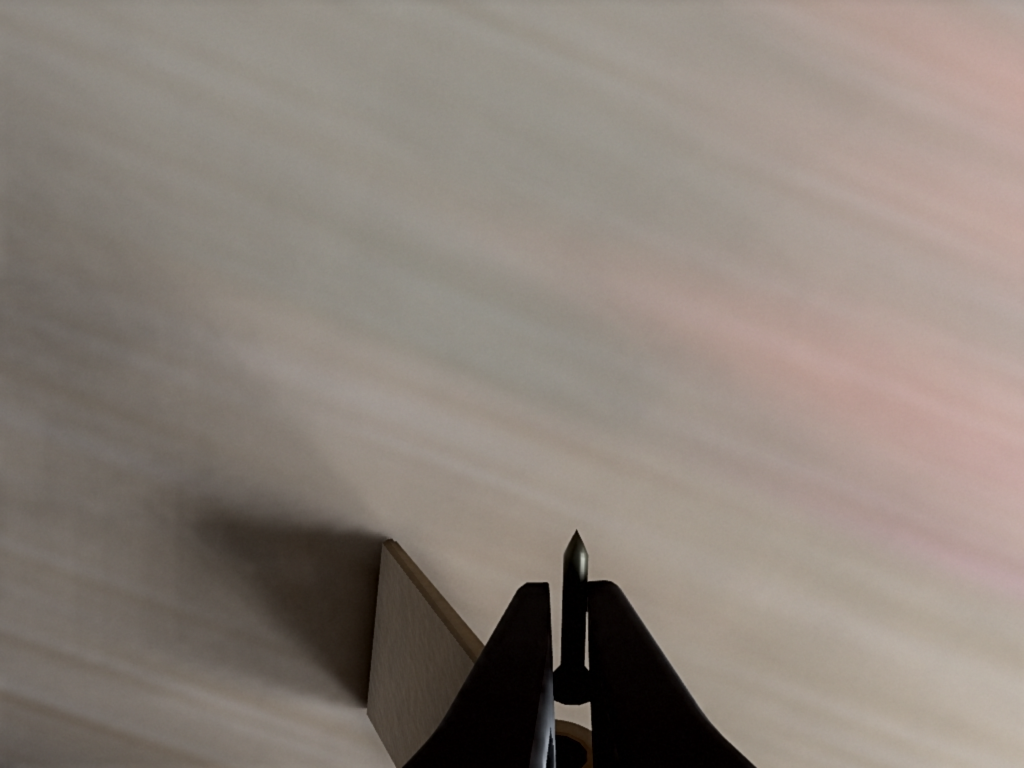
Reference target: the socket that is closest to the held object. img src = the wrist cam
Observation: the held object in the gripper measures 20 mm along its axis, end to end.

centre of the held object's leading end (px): [571, 689]
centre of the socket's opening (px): [560, 752]
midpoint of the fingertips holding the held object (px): [569, 624]
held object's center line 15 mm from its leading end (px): [575, 571]
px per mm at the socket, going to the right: 8.5
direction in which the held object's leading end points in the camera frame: [-0.01, 0.95, 0.30]
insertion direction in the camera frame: [-0.12, 0.95, 0.30]
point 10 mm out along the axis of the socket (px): [572, 680]
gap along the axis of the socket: 10 mm
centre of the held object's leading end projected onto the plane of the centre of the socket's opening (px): [559, 762]
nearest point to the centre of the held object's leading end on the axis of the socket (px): [572, 680]

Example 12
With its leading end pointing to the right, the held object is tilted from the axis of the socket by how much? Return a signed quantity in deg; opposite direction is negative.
6.5

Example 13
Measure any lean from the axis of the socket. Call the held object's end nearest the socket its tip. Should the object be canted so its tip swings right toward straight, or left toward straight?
Left

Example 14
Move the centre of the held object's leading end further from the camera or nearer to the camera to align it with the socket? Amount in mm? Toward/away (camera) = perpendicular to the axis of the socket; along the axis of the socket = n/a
2 mm further

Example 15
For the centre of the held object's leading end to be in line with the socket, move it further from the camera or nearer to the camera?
further
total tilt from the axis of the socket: 6.6 degrees
